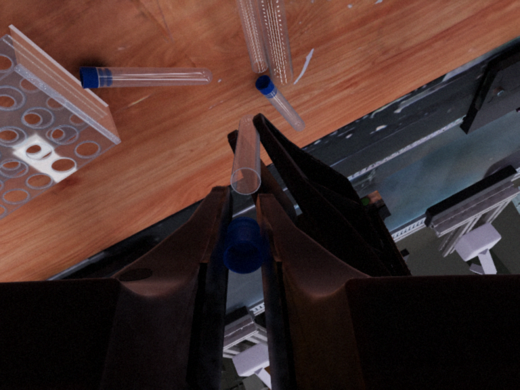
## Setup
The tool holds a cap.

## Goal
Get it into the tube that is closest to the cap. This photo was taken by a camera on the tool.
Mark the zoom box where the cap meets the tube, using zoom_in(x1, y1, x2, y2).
zoom_in(170, 120, 320, 270)
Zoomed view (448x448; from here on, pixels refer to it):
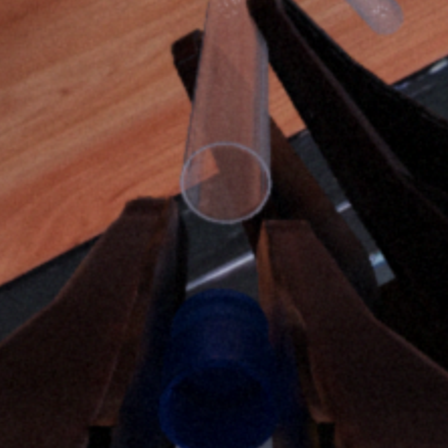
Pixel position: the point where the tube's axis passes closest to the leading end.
[218, 285]
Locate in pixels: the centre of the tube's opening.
[225, 183]
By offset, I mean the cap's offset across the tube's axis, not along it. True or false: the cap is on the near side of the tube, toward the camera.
False
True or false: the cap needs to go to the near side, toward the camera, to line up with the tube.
True
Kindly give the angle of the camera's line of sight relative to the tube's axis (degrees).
27
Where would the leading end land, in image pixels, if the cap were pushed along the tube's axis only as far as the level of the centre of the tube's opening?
[226, 215]
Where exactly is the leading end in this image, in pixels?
[220, 321]
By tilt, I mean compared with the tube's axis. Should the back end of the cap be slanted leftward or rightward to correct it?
It should be slanted leftward.
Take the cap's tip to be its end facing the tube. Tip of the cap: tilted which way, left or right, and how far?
2° to the left
